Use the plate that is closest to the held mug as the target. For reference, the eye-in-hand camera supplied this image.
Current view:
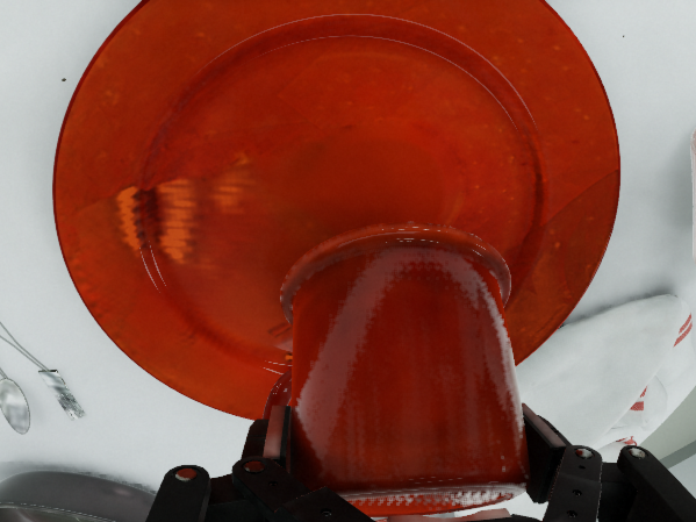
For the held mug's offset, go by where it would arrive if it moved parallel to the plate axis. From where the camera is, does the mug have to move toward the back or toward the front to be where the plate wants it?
front
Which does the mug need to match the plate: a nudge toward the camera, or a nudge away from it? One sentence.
It needs a nudge toward the camera.
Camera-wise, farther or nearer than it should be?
Farther
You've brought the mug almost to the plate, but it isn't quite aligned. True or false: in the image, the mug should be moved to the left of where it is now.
True
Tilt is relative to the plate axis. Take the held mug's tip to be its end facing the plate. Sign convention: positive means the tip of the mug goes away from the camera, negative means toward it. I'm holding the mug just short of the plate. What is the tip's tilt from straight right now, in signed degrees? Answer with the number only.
-16
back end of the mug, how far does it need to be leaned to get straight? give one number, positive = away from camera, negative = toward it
-16°
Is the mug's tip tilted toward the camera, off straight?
Yes.
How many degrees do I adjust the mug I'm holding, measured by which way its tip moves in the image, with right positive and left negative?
-8°
